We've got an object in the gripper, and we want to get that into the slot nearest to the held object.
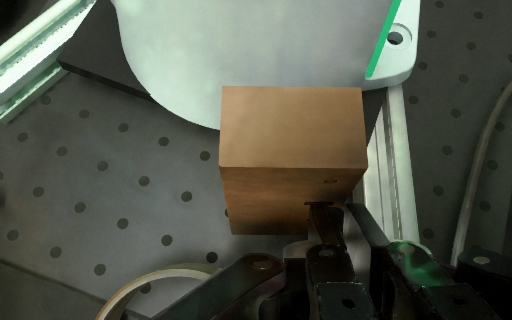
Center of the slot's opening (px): [319, 203]
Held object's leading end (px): [332, 207]
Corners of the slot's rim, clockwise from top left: [305, 201], [335, 201], [333, 205], [303, 205]
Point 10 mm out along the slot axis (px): [320, 228]
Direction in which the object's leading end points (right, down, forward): [0.01, -0.93, 0.36]
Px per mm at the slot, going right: 2.5
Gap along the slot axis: 0.002 m
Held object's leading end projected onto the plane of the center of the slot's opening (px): [332, 202]

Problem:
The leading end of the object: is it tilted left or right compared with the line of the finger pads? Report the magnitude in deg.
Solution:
Can't tell exactly from this view: somewhere between 31° left and 15° right. A closer look or another angle would help.

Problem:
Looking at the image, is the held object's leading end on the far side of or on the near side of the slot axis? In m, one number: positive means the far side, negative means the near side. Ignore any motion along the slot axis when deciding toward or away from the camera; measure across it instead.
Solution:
0.000

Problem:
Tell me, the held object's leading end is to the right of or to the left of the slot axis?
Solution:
Right

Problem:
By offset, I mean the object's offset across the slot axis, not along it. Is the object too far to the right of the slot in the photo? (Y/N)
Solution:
Y
